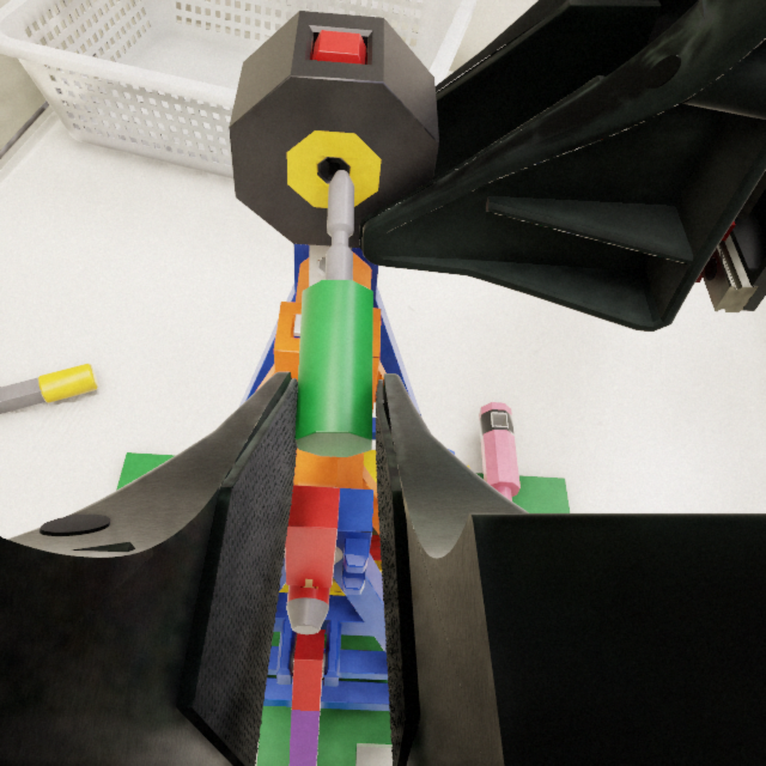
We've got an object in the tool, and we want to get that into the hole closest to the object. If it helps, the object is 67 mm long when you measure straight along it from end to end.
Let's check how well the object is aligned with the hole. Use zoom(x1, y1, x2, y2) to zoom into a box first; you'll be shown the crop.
zoom(260, 100, 420, 260)
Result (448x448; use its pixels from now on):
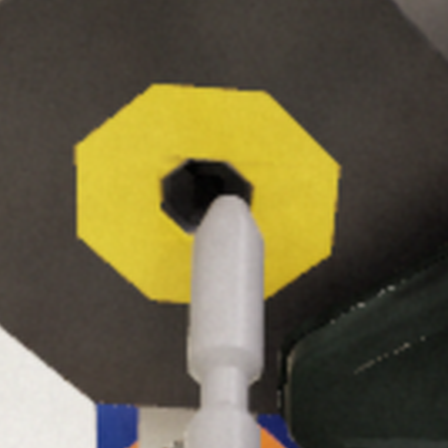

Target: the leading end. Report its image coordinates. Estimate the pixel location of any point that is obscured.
(229, 204)

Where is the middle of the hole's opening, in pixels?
(206, 200)

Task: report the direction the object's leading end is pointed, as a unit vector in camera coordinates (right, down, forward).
[0.00, -0.92, 0.40]

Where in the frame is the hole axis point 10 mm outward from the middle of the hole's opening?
(202, 277)

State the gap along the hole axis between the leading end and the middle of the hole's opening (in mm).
3

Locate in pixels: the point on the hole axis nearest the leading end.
(205, 224)

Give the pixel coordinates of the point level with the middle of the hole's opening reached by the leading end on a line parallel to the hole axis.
(230, 180)

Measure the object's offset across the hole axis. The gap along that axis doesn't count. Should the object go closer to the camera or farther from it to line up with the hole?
Farther

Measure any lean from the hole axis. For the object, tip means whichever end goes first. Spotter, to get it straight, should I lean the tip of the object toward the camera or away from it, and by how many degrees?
Away from the camera, 13°

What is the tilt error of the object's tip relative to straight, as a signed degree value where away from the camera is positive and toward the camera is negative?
-13°
